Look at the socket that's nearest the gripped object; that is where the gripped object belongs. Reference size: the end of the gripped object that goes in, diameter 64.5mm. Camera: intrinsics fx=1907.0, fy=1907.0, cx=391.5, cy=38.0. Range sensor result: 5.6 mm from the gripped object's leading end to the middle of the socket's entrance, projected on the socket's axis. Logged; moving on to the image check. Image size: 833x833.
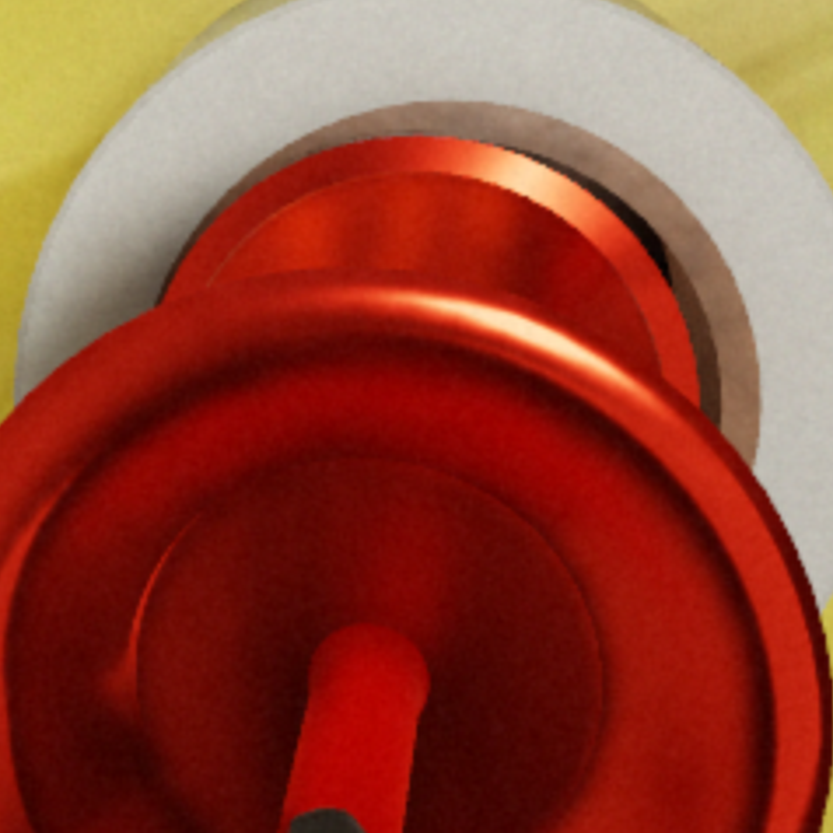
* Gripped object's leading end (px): (419, 403)
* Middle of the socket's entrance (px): (449, 408)
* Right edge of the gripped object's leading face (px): (697, 391)
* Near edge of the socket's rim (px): (431, 140)
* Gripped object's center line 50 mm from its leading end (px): (386, 585)
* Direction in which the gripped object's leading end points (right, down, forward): [0.08, -0.14, 0.99]
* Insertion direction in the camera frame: [0.00, -0.12, 0.99]
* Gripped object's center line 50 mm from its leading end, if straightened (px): (427, 573)
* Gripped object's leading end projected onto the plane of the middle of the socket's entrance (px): (419, 388)
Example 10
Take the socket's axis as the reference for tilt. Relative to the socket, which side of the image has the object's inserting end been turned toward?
Right
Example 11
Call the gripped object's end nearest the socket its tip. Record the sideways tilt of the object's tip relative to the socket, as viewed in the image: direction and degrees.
Right, 4°
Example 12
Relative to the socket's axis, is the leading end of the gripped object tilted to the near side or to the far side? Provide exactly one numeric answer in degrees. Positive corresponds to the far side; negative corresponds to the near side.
-1
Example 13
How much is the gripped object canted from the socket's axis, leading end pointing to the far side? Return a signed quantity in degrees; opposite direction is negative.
-1
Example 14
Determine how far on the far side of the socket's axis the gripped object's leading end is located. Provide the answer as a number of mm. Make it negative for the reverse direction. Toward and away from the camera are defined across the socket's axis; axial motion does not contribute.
-3
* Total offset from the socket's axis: 4 mm
